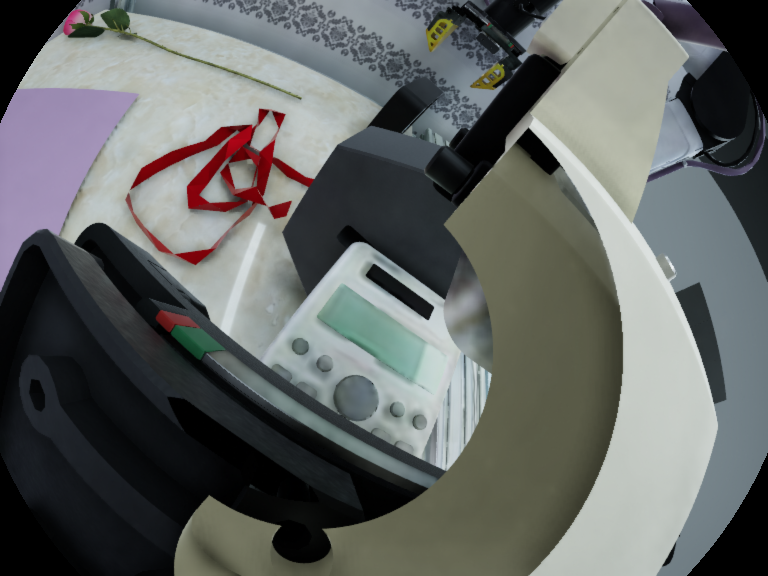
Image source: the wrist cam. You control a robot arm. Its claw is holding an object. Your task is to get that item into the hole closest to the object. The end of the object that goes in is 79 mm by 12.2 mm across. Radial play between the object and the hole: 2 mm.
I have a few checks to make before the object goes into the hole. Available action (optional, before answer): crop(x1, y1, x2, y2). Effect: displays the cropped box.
crop(300, 170, 560, 430)
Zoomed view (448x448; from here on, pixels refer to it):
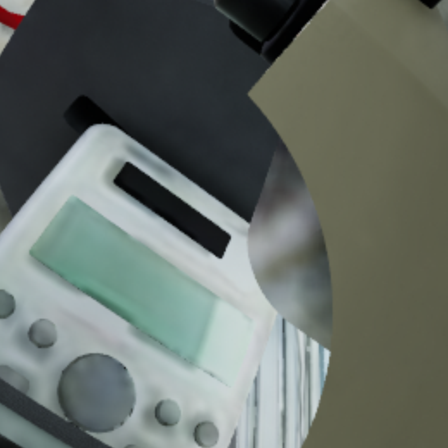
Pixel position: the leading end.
(194, 195)
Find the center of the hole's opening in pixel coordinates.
(163, 189)
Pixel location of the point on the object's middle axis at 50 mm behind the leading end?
(126, 321)
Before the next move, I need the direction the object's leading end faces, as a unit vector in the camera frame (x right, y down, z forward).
[0.42, -0.67, 0.61]
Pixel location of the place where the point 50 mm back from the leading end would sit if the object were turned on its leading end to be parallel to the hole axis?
(128, 322)
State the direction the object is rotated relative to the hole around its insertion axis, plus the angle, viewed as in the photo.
counterclockwise, 11°
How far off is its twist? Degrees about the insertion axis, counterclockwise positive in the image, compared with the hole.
+11
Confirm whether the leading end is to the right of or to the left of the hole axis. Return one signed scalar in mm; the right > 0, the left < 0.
9.6
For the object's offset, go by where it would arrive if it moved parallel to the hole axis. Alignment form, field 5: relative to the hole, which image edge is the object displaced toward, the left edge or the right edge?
Right edge
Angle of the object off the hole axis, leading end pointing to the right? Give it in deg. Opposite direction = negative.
1
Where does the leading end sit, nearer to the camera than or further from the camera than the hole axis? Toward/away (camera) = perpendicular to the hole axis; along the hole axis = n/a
nearer
